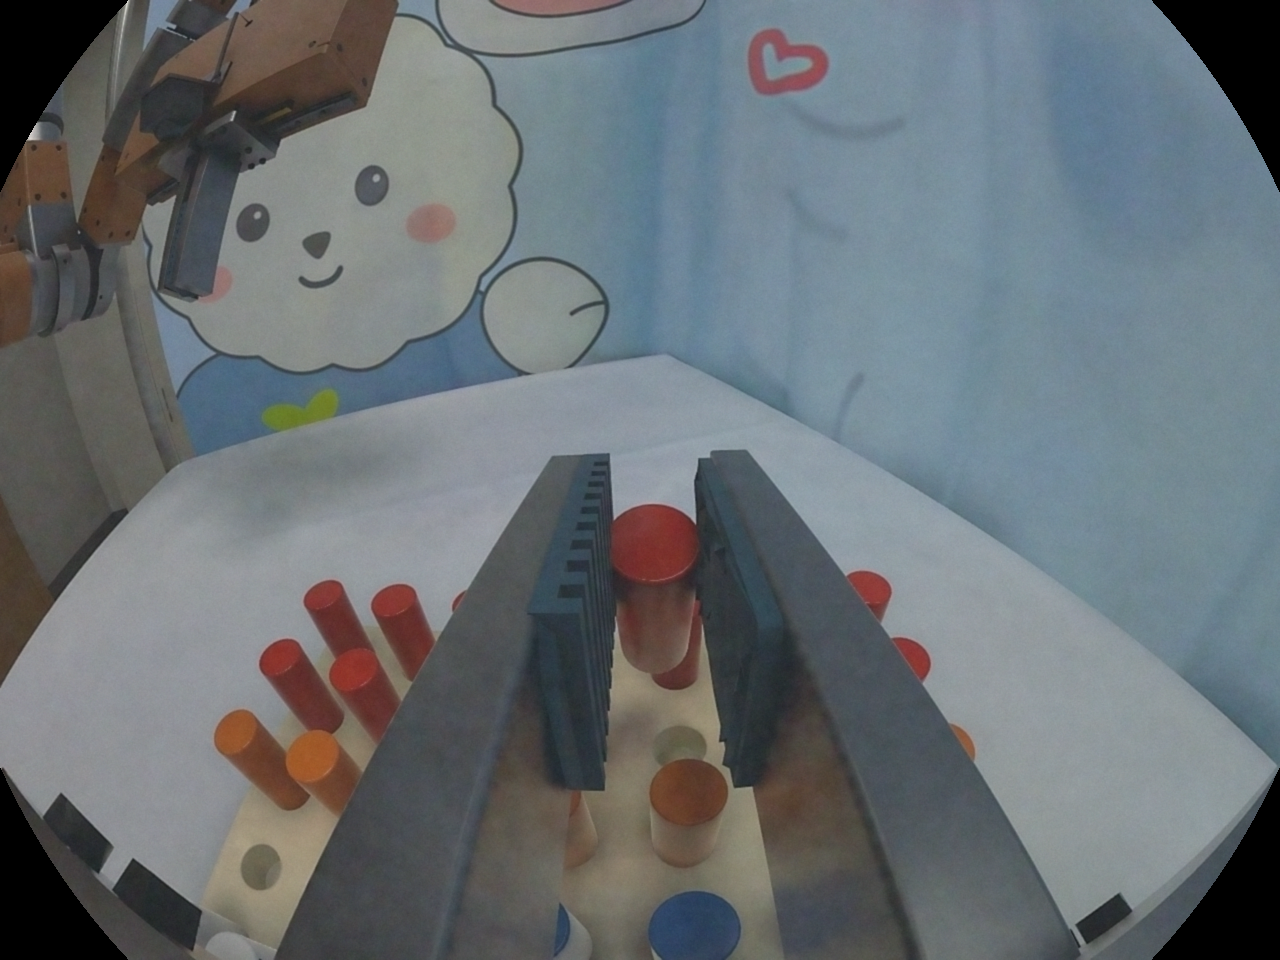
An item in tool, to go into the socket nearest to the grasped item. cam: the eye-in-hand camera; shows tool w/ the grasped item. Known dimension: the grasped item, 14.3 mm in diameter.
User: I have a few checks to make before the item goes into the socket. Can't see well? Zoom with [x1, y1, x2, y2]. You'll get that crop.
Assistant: [370, 340, 890, 860]
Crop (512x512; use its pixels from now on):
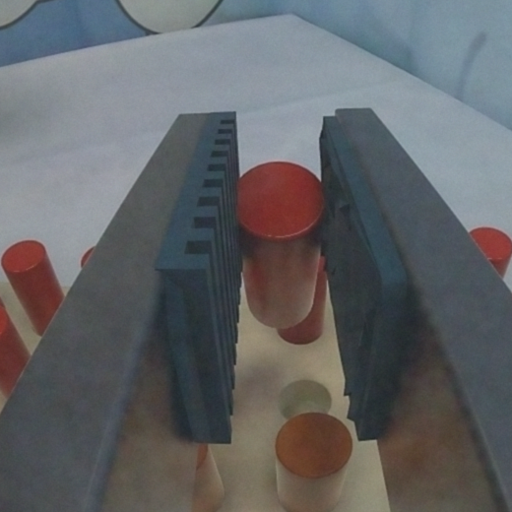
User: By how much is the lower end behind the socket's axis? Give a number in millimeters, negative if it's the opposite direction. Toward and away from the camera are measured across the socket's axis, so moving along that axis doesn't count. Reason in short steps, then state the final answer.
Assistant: Lower end at (280, 298), socket at (304, 400)
Gap along the axis ≈ 34.4 mm
Pushed straight in, it lands at (282, 381)
Its miss has a component of 19.9 px away from the viewer
Scale that way ≈ 3.1 px/mm
Offset = 19.9 / 3.1 = 6.4 mm
Final answer: 6.4
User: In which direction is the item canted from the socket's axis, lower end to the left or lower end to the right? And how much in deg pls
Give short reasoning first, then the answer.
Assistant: Lower end at (280, 298)
30 mm back along its center line: (279, 232)
If it were straight, that would be at (276, 186)
The difference has a component of 3.6 px to the right
At about 5.79 px/mm, that's 3.6 / 5.79 = 0.6 mm
Its upper end leans asin(0.6 / 30) = 1° that way, so its lower end points to the left
Final answer: Left, 1°
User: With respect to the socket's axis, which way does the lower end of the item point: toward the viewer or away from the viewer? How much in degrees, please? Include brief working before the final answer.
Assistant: Lower end at (280, 298)
30 mm back along its center line: (279, 232)
If it were straight, that would be at (276, 186)
The difference has a component of 36.5 px toward the viewer
At about 3.49 px/mm, that's 36.5 / 3.49 = 10.5 mm
Its upper end leans asin(10.5 / 30) = 20° that way, so its lower end points away from the viewer
Final answer: Away, 20°
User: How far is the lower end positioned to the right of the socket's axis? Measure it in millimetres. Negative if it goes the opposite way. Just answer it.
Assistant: -5.8
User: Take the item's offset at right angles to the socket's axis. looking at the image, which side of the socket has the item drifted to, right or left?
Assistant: left
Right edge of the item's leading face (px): (313, 298)
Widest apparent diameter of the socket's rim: 53 px
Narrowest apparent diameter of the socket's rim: 44 px
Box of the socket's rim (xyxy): [277, 379, 331, 423]
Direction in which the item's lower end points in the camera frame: [0.03, 0.66, 0.75]
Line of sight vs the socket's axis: 30°
